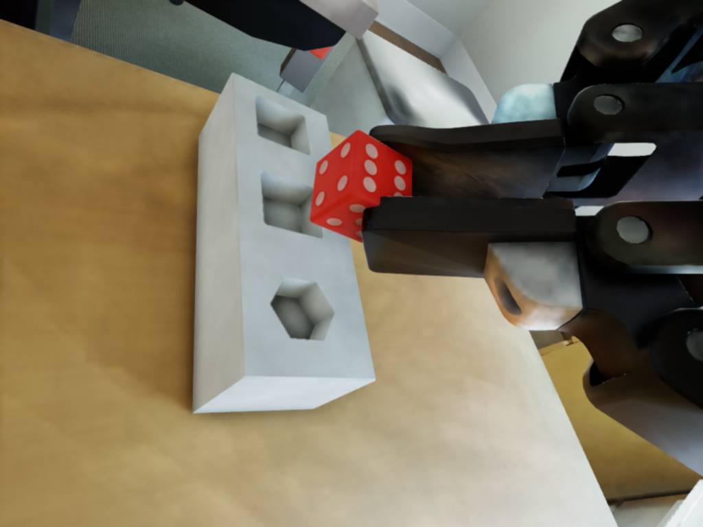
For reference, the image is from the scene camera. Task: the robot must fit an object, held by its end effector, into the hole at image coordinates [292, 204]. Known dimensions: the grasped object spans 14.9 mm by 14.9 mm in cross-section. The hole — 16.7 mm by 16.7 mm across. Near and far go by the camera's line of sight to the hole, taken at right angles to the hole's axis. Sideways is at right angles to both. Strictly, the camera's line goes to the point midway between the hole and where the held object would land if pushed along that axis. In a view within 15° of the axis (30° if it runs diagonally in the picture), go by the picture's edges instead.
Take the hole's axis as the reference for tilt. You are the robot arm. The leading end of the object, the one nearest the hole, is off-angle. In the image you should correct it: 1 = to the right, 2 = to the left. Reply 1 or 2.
1
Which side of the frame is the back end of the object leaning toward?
Right
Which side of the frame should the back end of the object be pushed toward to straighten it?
Left
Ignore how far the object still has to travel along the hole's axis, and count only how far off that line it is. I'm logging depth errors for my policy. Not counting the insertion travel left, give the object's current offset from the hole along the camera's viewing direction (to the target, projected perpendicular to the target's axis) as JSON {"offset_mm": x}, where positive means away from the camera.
{"offset_mm": -7.5}
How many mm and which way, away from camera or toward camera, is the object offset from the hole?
7.5 mm toward the camera.
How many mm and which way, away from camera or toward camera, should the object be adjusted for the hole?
7.5 mm away from the camera.
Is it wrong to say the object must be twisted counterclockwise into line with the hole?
No
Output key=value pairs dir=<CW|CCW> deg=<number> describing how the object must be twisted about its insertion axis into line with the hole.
dir=CCW deg=6.7
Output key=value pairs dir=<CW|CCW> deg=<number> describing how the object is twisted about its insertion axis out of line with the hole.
dir=CW deg=6.7
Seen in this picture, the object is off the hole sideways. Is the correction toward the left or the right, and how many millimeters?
Toward the left, 8.0 mm
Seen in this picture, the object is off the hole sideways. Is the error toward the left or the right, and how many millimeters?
Toward the right, 8.0 mm
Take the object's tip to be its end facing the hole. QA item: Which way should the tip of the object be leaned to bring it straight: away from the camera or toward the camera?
The tip should be leaned 10.4° toward the camera.
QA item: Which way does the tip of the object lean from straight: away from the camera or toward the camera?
The tip leans 10.4° away from the camera.
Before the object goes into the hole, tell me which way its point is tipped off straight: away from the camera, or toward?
Away
